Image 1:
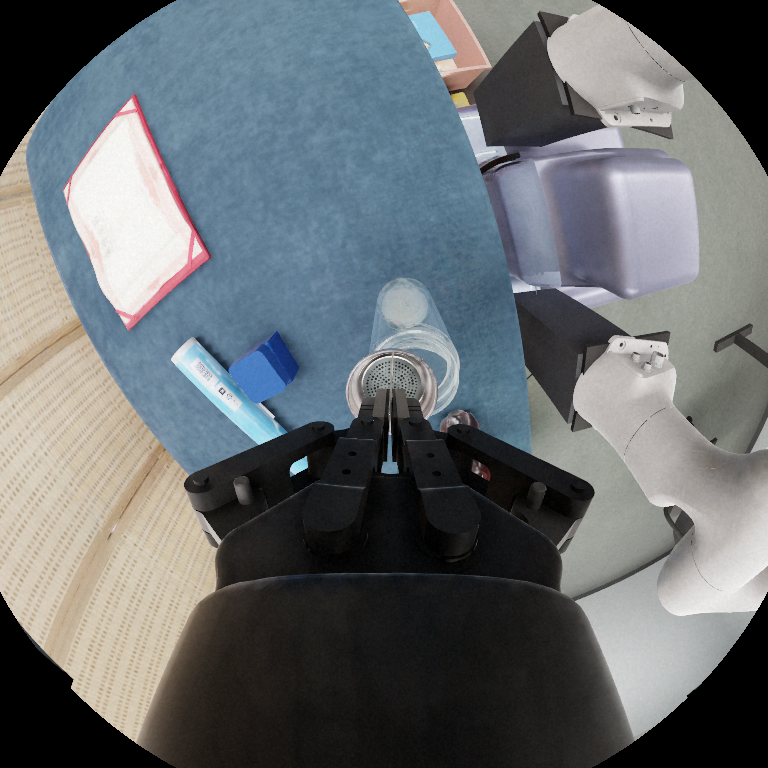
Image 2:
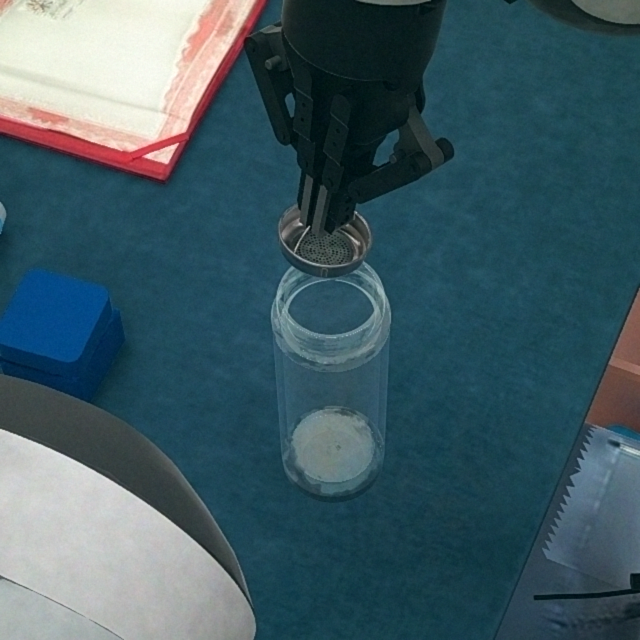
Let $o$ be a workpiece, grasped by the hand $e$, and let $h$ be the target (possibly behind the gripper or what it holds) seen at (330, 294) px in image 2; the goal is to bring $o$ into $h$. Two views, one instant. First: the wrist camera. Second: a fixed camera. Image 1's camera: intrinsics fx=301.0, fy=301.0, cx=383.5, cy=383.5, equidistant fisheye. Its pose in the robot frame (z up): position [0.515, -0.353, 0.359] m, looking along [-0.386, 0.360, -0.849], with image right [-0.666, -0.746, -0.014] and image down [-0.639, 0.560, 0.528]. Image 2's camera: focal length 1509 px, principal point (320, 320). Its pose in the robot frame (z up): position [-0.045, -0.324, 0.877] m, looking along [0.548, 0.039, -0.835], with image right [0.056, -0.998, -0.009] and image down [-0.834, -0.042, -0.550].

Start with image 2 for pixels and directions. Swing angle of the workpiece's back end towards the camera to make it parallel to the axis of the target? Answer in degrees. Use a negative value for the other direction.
8
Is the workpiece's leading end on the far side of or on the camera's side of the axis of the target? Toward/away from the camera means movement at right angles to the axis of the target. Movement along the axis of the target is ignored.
Far side
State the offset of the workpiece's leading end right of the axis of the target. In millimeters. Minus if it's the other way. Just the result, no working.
-4.7
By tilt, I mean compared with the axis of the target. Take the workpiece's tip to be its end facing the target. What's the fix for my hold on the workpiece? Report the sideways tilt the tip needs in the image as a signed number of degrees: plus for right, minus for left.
8°
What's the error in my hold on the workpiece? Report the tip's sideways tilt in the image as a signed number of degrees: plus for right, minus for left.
-8°
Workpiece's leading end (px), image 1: (391, 385)
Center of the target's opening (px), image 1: (415, 384)
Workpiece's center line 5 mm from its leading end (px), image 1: (391, 388)
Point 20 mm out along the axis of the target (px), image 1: (418, 402)
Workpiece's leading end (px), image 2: (321, 251)
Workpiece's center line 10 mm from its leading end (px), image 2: (324, 238)
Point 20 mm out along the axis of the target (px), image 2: (330, 273)
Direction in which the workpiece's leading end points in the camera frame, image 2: [-0.13, 0.66, 0.74]
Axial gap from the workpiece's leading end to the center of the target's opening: 15.7 mm
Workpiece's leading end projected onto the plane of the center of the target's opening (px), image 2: (321, 268)
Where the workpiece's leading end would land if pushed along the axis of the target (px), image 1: (391, 372)
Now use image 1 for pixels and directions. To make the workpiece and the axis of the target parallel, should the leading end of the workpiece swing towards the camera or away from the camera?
Towards
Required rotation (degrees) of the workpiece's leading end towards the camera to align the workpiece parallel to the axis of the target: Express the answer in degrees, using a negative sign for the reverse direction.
12
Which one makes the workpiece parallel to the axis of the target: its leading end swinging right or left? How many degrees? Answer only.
Right, 1°
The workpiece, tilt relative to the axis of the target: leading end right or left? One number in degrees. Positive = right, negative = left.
-1
